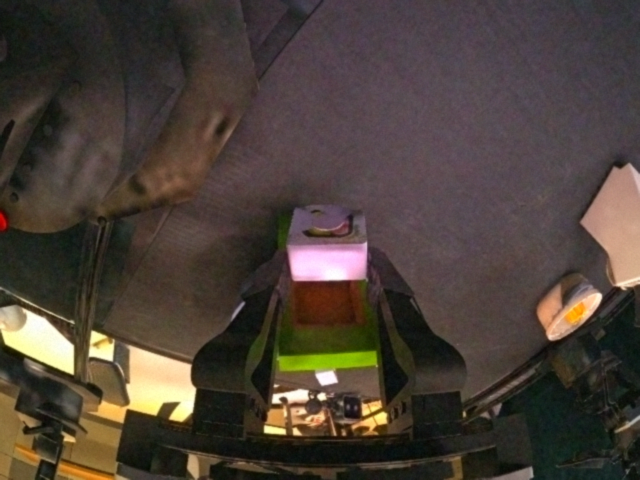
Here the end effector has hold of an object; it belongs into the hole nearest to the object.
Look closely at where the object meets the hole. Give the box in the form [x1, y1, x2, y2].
[250, 200, 420, 370]
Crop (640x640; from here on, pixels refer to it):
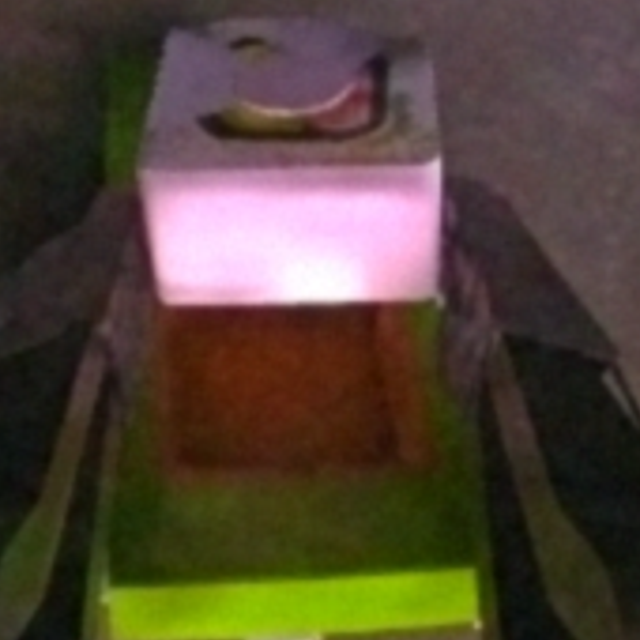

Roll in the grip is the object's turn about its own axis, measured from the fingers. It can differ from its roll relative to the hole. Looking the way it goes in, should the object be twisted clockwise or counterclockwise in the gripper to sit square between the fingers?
It should be twisted counterclockwise in the gripper.

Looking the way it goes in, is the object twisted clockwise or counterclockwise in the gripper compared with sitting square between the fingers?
It's twisted clockwise in the gripper.

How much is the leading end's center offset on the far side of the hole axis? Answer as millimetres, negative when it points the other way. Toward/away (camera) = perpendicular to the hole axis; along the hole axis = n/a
-0.1

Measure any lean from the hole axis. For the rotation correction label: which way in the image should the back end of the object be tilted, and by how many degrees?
Right, 9°

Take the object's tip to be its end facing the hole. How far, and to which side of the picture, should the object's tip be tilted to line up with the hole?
9° to the left

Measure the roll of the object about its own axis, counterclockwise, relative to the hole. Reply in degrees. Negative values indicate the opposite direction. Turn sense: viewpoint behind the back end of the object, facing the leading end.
-9

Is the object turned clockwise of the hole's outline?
Yes.

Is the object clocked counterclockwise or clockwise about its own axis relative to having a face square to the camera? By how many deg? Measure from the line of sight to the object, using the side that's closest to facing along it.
Clockwise, 5 deg
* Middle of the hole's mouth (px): (287, 365)
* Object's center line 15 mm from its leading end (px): (295, 126)
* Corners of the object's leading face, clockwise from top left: (188, 139), (424, 133), (438, 302), (156, 307)
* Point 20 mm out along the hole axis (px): (298, 278)
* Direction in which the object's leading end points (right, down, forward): [0.07, 0.82, 0.57]
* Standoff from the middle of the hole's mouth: 33.1 mm
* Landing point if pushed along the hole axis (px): (283, 364)
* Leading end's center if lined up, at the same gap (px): (306, 213)
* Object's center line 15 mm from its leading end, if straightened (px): (311, 130)
